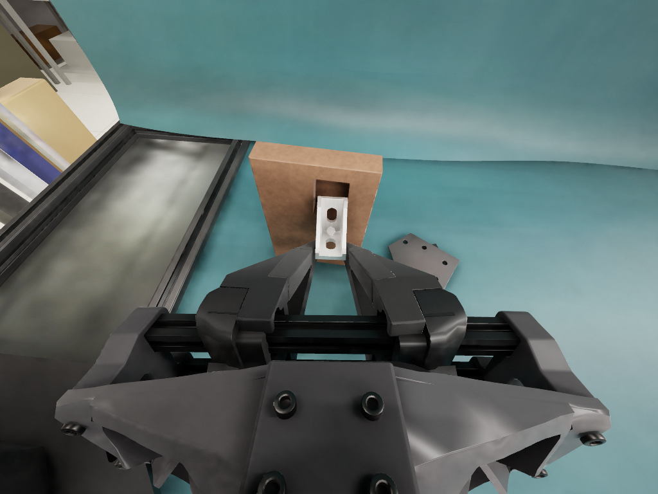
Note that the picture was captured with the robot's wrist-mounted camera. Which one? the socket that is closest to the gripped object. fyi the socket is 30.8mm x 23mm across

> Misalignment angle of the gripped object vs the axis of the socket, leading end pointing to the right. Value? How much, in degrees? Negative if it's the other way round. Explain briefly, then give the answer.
Leading end at (331, 215)
20 mm back along its center line: (331, 233)
If it were straight, that would be at (327, 240)
The difference has a component of 2.4 px to the right
At about 1.66 px/mm, that's 2.4 / 1.66 = 1.4 mm
Its rear end leans asin(1.4 / 20) = 4° that way, so its leading end points to the left
Final answer: -4

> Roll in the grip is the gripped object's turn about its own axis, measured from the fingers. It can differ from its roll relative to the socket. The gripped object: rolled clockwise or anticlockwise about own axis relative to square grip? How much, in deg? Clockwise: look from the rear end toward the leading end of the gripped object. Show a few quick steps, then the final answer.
Across its leading end, its midline runs from (316, 215) to (346, 216)
Square in the fingers, that would run from (316, 215) to (346, 215)
So it's rolled about 2° clockwise
Final answer: 2° clockwise

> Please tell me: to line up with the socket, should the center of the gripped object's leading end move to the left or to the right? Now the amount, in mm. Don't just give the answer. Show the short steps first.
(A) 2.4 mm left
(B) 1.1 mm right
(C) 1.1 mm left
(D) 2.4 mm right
Leading end at (331, 215), socket at (330, 199)
Gap along the axis ≈ 6.6 mm
Pushed straight in, it lands at (332, 208)
Its miss has a component of 3.6 px to the right
Scale that way ≈ 1.51 px/mm
Offset = 3.6 / 1.51 = 2.4 mm
Final answer: A

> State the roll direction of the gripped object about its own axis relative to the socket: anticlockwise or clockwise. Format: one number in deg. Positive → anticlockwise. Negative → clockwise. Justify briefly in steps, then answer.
Across its leading end, its midline runs from (316, 215) to (346, 216)
Matched to the socket, that would run from (316, 214) to (346, 216)
So it's rolled about 2° anticlockwise
Final answer: +2

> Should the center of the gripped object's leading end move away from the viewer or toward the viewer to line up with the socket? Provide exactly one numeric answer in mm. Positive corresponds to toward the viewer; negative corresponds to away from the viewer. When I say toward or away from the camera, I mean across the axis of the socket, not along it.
+7.4

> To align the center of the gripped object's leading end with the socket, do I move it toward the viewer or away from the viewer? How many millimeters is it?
7.4 mm toward

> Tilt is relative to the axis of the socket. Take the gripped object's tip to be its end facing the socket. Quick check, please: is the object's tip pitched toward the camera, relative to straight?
No

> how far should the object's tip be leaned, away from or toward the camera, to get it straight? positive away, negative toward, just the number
-17°

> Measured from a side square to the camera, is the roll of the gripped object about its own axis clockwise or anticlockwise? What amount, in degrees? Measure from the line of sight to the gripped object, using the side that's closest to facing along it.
2° clockwise
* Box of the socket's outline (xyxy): [312, 178, 350, 217]
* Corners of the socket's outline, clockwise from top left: (312, 178), (350, 183), (345, 217), (313, 213)
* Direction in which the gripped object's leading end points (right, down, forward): [0.02, -0.64, 0.77]
